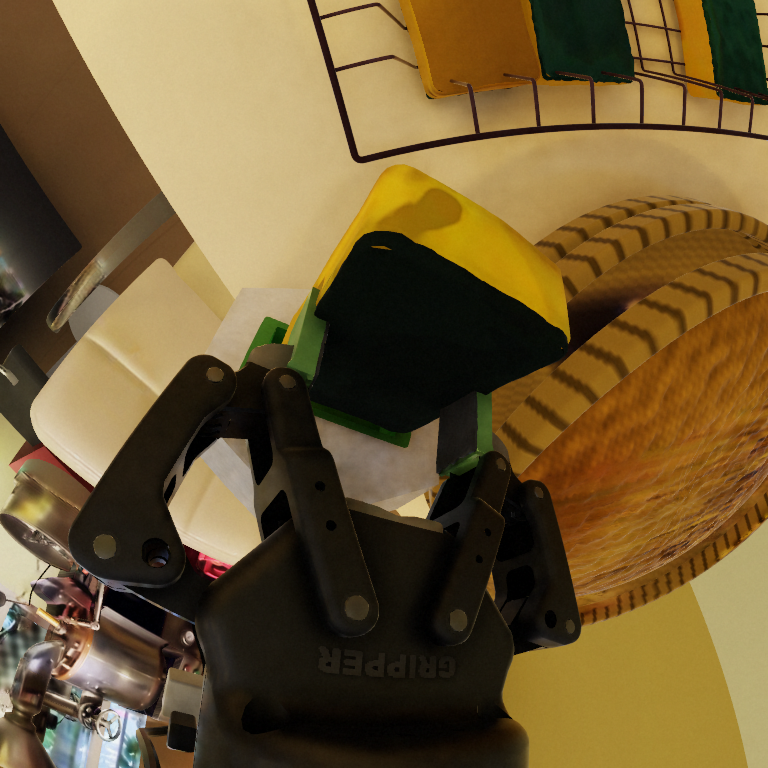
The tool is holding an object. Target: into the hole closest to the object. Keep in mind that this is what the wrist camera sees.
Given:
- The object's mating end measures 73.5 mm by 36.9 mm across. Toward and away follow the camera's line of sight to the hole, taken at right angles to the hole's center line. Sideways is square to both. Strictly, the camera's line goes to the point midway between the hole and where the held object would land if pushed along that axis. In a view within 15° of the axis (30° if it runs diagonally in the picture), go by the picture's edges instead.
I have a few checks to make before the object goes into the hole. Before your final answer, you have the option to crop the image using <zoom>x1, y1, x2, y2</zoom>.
<zoom>130, 170, 550, 590</zoom>
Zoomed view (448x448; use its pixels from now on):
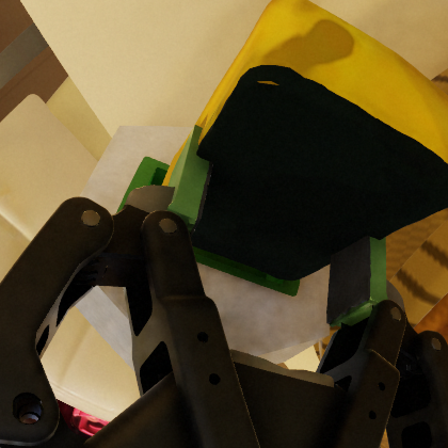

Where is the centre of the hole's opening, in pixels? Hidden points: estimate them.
(217, 224)

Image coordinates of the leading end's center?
(231, 223)

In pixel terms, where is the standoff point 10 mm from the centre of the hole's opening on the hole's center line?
(225, 212)

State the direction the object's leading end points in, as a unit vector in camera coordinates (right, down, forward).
[-0.46, 0.34, 0.82]

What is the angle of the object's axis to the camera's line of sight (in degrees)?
31 deg

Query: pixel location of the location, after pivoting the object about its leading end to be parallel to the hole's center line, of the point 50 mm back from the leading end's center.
(280, 152)

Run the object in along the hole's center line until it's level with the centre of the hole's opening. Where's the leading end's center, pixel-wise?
(226, 230)

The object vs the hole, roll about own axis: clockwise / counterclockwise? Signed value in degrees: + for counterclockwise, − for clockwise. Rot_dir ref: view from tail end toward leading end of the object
1

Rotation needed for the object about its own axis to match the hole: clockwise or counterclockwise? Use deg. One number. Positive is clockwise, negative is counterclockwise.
1

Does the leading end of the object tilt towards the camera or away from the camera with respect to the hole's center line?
away

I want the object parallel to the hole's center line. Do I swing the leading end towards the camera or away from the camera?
towards

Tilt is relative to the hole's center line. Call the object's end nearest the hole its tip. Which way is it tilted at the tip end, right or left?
left

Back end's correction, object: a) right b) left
b

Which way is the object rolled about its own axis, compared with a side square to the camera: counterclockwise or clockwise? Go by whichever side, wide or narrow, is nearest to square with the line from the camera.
counterclockwise
